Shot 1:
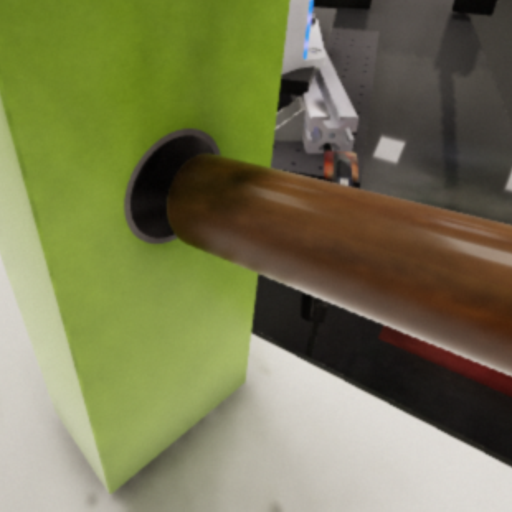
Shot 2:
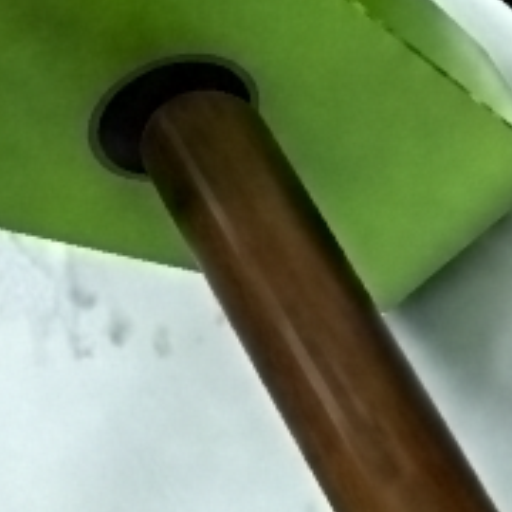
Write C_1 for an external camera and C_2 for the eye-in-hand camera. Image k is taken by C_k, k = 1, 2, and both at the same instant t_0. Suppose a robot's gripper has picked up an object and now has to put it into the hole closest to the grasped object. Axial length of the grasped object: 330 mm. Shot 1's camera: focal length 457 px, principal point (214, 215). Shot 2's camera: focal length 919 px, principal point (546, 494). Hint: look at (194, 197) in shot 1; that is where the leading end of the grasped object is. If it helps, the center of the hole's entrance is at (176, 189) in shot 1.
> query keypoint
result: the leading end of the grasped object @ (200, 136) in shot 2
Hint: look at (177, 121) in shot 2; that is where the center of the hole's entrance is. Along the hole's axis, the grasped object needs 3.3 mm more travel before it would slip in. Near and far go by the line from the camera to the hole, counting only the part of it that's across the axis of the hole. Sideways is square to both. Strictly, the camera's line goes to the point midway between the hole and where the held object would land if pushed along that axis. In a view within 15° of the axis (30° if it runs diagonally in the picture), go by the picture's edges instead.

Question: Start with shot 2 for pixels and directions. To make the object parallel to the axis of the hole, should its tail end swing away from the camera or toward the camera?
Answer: away
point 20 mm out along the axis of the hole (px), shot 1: (256, 244)
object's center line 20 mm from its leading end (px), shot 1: (285, 227)
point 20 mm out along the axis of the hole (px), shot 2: (252, 246)
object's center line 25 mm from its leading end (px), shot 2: (279, 272)
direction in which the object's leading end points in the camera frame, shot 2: [-0.51, -0.79, 0.35]
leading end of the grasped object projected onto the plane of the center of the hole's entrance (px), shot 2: (188, 116)
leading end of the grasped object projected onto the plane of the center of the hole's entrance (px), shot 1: (182, 189)
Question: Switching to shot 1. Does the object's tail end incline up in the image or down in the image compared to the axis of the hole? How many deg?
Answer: 12° up
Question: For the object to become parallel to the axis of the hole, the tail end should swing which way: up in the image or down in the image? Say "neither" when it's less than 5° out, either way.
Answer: down
